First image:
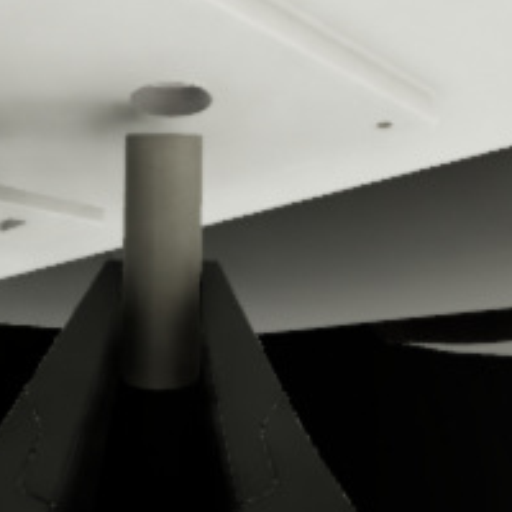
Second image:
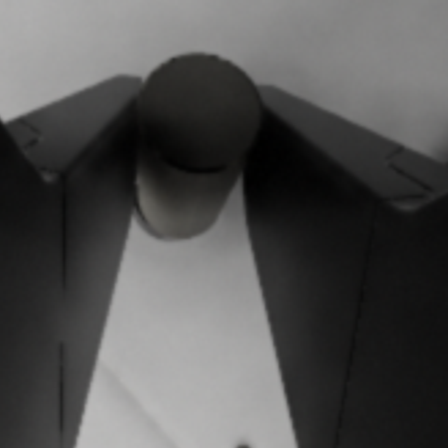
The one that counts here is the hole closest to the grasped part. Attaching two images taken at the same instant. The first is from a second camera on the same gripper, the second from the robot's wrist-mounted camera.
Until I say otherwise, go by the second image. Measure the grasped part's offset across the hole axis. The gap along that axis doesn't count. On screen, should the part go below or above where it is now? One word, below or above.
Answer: below
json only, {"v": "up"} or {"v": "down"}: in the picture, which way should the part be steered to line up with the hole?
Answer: {"v": "down"}
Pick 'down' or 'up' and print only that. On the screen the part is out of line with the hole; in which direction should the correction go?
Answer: down
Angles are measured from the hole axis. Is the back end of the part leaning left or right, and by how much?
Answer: Right, 2°
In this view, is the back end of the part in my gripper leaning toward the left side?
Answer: No
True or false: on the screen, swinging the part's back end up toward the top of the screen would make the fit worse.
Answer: True
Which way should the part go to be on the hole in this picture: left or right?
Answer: left
